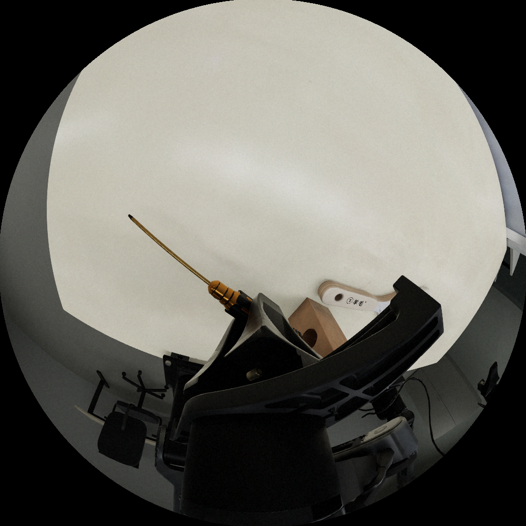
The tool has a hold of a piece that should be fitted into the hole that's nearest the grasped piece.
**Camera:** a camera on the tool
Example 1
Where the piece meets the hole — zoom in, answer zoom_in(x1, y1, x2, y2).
zoom_in(220, 290, 370, 440)
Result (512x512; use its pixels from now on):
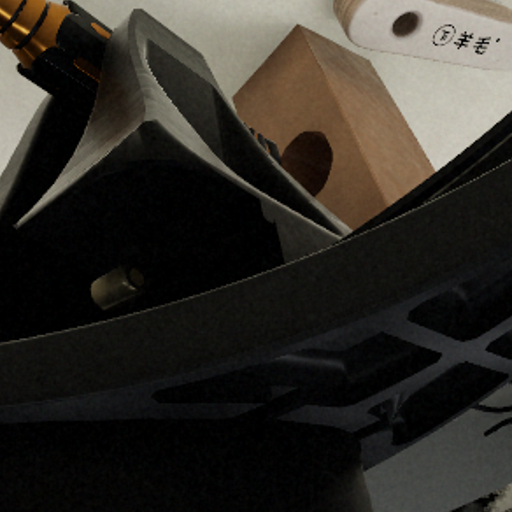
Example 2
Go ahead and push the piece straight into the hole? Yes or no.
No. Swing the piece's back end 11 degrees down in the image, pivoting on its leading end. Move the piece 6 mm up in the image and 16 mm away from the camera. Then slide it straight in.
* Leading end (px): x=254, y=175
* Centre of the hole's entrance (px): x=303, y=167
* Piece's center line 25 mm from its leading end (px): x=183, y=130
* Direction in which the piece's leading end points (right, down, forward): [0.74, 0.62, 0.26]
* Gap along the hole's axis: 29 mm
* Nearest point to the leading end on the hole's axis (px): x=229, y=141
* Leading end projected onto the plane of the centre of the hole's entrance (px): x=330, y=198
